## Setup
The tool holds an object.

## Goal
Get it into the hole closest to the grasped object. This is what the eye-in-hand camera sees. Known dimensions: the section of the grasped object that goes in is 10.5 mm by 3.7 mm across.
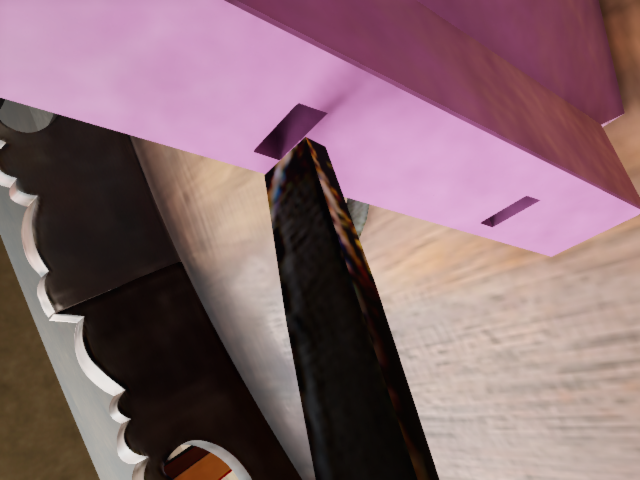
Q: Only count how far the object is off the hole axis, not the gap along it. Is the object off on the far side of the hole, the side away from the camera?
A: Yes

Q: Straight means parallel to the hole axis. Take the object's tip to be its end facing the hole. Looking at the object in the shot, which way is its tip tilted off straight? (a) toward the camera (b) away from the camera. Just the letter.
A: b

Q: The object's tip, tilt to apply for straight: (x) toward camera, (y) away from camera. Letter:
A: x

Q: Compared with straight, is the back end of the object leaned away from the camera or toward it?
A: Toward the camera

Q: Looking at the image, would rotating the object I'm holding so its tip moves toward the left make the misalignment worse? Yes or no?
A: Yes

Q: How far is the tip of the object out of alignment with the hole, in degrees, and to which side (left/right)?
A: 2 degrees, left

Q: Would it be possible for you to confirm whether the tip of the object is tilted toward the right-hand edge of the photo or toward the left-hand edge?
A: It is tilted toward the left-hand edge.

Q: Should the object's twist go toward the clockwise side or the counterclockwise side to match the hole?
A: counterclockwise

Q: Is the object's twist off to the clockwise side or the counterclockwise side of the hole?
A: clockwise
